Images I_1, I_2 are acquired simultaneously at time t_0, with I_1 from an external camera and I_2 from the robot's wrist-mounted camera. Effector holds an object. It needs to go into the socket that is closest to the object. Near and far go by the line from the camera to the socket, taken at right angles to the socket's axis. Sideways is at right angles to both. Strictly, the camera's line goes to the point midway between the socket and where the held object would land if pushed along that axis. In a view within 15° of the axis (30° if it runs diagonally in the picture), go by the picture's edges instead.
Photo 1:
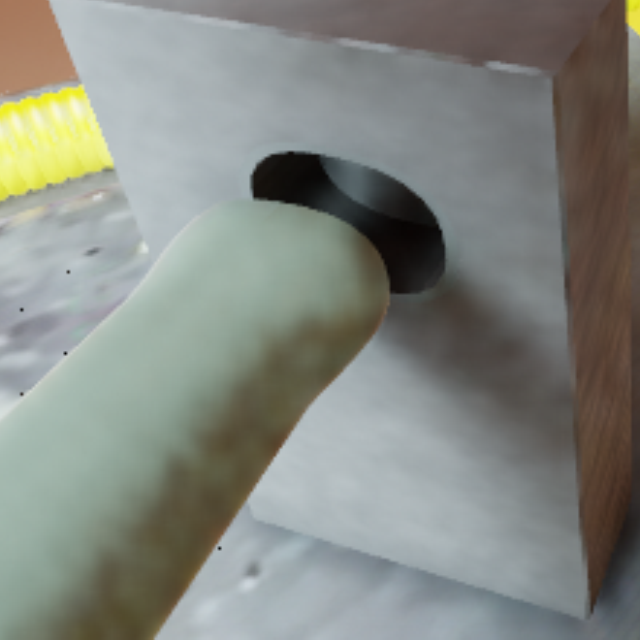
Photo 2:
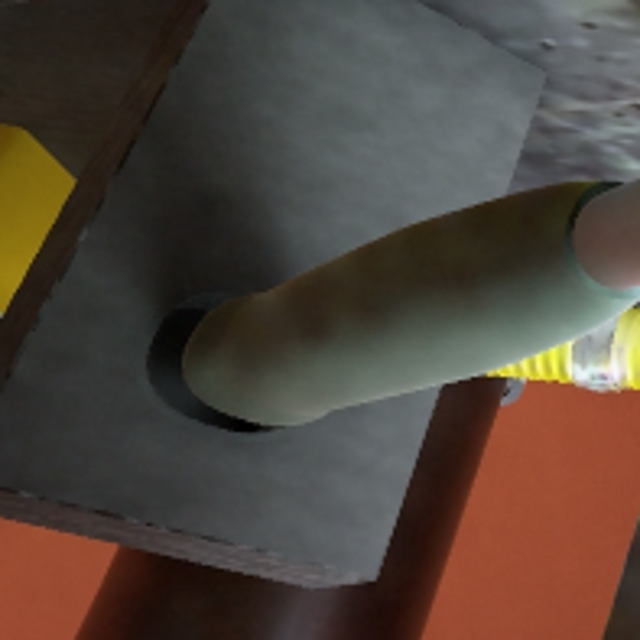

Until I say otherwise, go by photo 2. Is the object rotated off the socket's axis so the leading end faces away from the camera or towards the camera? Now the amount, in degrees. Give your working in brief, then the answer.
Leading end at (262, 363)
50 mm back along its center line: (370, 327)
If it were straight, that would be at (408, 310)
The difference has a component of 40.0 px towards the camera
At about 6.64 px/mm, that's 40.0 / 6.64 = 6.0 mm
Its tail end leans asin(6.0 / 50) = 7° that way, so its leading end points away from the camera
Answer: away, 7°

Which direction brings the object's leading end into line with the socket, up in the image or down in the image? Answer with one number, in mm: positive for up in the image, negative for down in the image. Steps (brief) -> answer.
Leading end at (262, 363), socket at (238, 362)
Gap along the axis ≈ 8.9 mm
Pushed straight in, it lands at (240, 371)
Its miss has a component of 8.6 px down in the image
Scale that way ≈ 5.62 px/mm
Offset = 8.6 / 5.62 = 1.5 mm
Answer: 1.5
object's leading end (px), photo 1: (300, 260)
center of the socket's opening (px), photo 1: (347, 225)
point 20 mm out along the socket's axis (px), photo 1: (253, 333)
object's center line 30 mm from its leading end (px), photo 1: (138, 448)
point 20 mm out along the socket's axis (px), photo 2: (289, 343)
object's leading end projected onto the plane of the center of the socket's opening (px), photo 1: (339, 216)
